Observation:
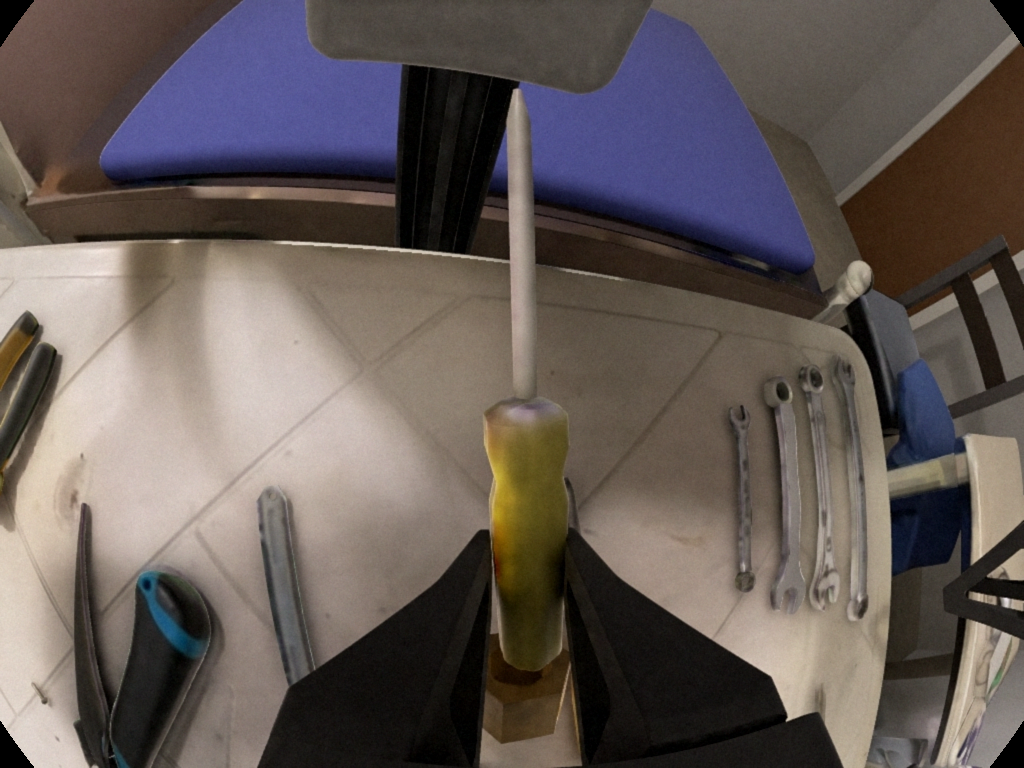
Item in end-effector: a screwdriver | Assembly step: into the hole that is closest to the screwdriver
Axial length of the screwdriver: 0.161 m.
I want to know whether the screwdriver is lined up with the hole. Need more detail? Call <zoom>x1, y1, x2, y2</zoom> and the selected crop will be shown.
<zoom>410, 420, 680, 690</zoom>
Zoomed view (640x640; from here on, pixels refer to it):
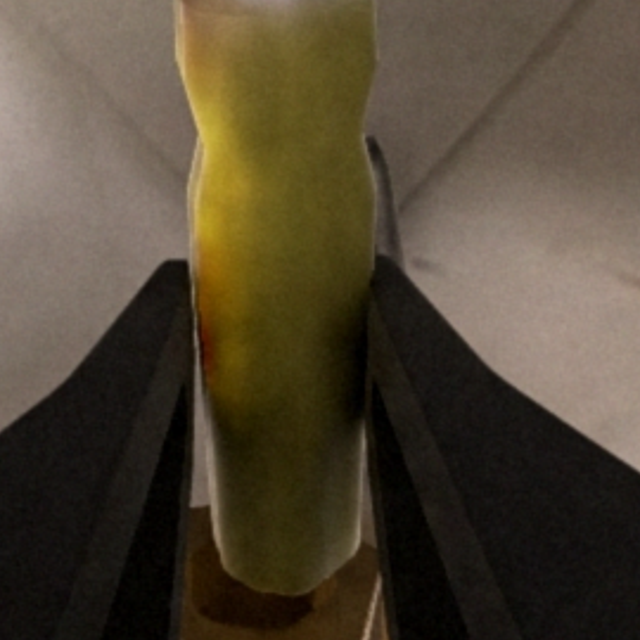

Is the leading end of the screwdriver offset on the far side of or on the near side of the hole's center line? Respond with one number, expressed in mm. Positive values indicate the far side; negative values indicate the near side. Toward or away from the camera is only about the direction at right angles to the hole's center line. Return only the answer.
+0.4

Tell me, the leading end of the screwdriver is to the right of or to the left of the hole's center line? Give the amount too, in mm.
right, 3.6 mm

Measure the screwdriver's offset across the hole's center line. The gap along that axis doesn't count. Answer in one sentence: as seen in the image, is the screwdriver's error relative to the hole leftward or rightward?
Its error is rightward.

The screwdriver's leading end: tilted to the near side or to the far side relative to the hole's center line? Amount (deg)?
far side, 3°
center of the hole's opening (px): (259, 576)
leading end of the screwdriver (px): (287, 563)
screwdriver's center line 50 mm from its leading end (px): (285, 289)
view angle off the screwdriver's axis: 38°
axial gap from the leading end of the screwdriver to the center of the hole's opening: 2.9 mm
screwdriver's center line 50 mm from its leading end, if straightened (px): (313, 277)
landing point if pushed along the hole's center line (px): (285, 576)
